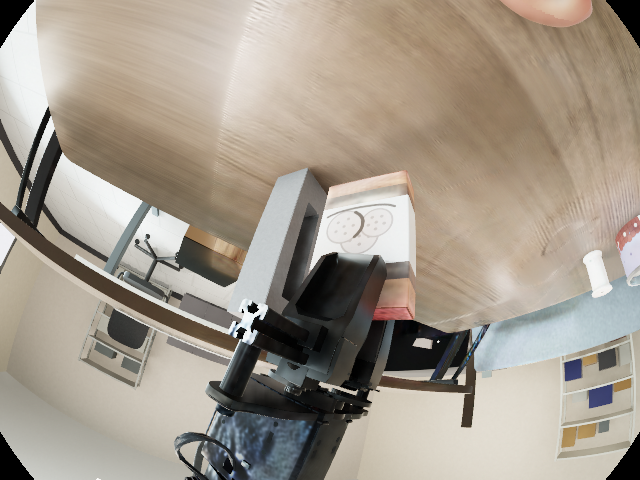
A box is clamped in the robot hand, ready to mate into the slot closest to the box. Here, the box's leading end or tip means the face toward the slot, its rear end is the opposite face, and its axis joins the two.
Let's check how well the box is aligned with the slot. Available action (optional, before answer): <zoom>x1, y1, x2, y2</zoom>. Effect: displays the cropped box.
<zoom>170, 70, 520, 420</zoom>
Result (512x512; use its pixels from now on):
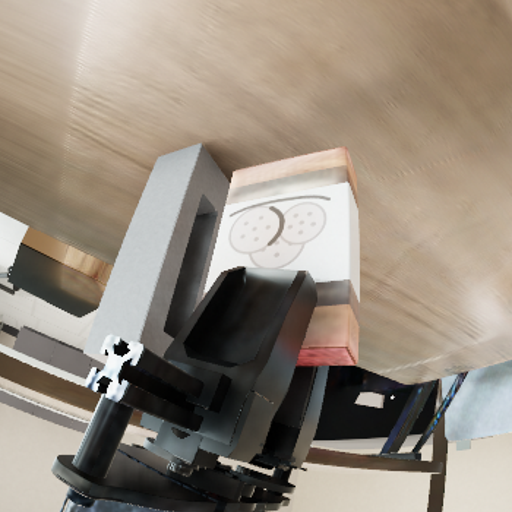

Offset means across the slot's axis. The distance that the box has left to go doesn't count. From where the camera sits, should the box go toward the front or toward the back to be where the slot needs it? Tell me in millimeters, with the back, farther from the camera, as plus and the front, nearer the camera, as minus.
+30 mm

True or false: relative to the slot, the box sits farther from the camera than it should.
False

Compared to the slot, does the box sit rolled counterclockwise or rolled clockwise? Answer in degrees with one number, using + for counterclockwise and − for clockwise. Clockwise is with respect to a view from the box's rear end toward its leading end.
-1

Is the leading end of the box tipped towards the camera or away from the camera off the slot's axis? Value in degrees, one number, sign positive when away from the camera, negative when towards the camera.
-1

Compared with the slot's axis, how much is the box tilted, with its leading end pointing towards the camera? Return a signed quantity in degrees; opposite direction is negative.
1
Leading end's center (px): (225, 257)
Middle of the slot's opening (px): (194, 263)
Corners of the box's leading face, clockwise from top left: (233, 169), (249, 194), (214, 365), (189, 348)
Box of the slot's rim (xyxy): [162, 192, 218, 346]
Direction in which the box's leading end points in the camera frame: [-0.86, 0.12, 0.49]
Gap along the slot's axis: 0.034 m
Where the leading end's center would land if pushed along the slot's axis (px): (152, 266)
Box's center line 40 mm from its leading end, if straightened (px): (334, 242)
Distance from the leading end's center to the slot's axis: 0.030 m
